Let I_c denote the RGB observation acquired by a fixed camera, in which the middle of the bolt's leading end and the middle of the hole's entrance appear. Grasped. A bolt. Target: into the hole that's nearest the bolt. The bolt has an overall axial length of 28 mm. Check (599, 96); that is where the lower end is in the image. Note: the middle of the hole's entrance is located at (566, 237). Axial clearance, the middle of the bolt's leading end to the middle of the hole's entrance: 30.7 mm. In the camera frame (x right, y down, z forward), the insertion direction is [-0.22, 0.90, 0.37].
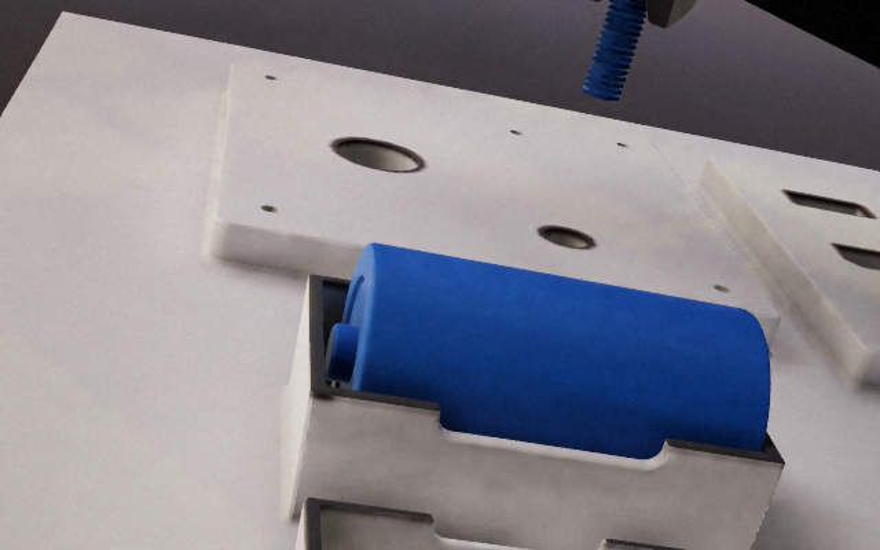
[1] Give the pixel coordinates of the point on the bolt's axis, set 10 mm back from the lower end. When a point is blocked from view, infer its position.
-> (615, 47)
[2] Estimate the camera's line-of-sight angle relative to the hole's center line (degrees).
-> 71.0
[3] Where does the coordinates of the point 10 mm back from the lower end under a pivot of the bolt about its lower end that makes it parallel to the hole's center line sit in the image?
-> (613, 47)
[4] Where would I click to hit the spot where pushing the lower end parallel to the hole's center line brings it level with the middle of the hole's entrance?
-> (559, 239)
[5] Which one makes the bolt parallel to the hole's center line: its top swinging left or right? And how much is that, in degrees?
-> 2.3 deg left
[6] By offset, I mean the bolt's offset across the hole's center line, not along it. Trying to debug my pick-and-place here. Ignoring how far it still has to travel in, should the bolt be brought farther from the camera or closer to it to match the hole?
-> Farther
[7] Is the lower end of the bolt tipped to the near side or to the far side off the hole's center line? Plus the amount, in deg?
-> 6.4 deg to the near side
